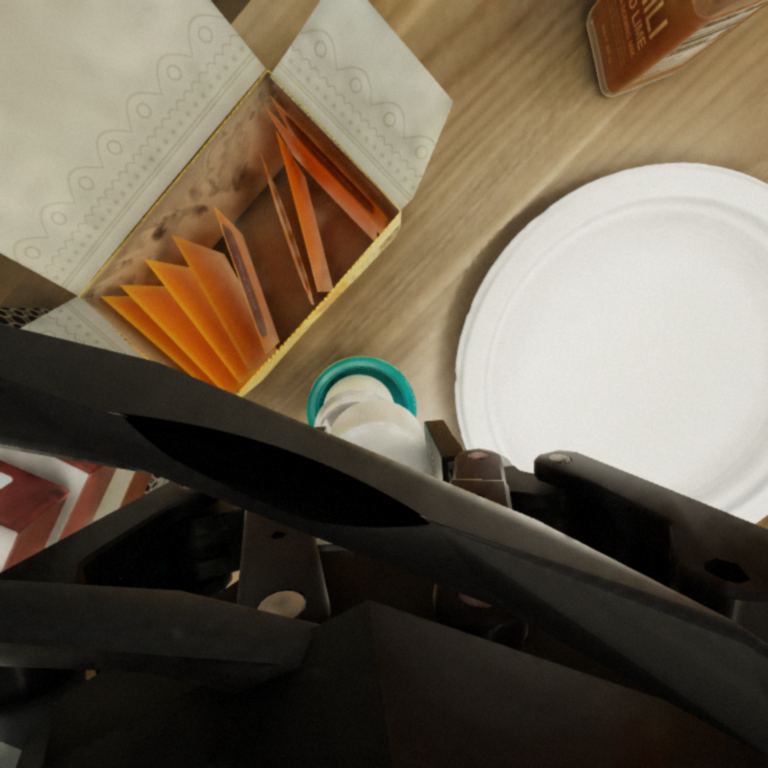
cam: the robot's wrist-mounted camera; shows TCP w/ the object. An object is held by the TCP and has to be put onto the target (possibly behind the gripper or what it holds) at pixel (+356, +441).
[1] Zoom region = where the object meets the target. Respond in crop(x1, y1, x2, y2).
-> crop(250, 320, 460, 530)
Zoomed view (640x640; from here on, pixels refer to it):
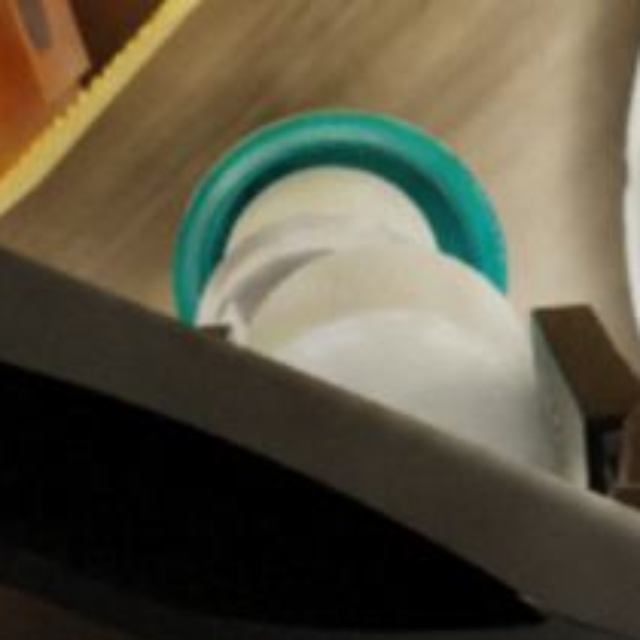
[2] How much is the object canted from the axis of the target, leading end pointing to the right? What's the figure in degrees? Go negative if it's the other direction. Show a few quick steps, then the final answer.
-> Leading end at (385, 379)
10 mm back along its center line: (387, 422)
If it were straight, that would be at (385, 411)
The difference has a component of 2.3 px to the right
At about 9.6 px/mm, that's 2.3 / 9.6 = 0.2 mm
Its rear end leans asin(0.2 / 10) = 1° that way, so its leading end points to the left
Final answer: -1
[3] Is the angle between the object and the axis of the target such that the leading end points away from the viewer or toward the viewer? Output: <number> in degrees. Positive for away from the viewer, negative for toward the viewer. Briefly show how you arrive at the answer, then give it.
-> If it were straight, the object would be seen about 19° from end-on
It's seen about 27° from end-on
Its rear end leans 27 - 19 = 8° away from the viewer, so its leading end points toward the viewer
Final answer: -8
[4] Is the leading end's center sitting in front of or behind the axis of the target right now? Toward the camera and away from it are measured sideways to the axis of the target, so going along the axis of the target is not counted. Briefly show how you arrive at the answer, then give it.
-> Leading end at (385, 379), target at (324, 371)
Gap along the axis ≈ 9.4 mm
Pushed straight on, it lands at (384, 353)
Its miss has a component of 20.9 px toward the viewer
Scale that way ≈ 8.11 px/mm
Offset = 20.9 / 8.11 = 2.6 mm
Final answer: in front
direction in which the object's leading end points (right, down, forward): [-0.04, -0.32, 0.95]
